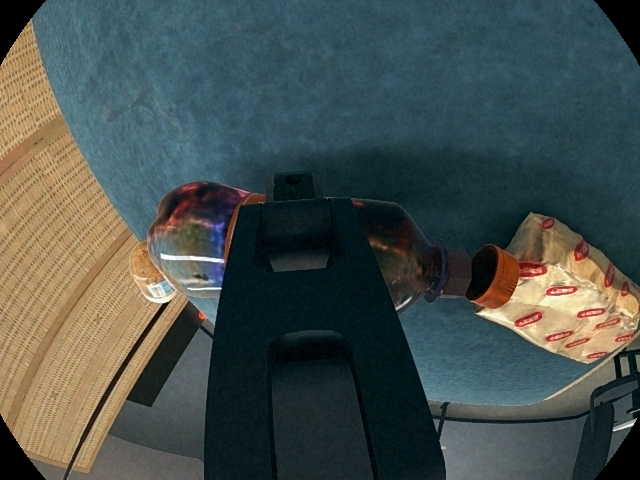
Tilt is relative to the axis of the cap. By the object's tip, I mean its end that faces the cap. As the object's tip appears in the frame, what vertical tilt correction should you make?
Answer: Tip tilted down
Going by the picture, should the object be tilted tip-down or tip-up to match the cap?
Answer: tip-down
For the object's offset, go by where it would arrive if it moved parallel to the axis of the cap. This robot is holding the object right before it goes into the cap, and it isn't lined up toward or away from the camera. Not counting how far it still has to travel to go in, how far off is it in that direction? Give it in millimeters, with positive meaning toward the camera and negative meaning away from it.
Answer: -3.7 mm
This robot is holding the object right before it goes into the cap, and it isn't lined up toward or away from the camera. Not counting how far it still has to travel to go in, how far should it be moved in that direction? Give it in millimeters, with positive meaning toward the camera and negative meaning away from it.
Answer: +3.7 mm
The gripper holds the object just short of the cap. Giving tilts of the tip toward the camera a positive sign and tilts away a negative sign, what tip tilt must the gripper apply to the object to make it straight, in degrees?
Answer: +3°
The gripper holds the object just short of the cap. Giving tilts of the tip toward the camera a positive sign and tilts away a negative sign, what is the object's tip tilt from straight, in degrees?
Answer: -3°
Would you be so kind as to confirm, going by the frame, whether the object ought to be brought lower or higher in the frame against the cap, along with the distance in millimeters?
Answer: Higher, 5.3 mm
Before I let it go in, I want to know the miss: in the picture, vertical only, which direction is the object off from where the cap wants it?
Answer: Down
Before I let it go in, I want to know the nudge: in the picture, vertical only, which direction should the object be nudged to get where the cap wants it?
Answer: Up
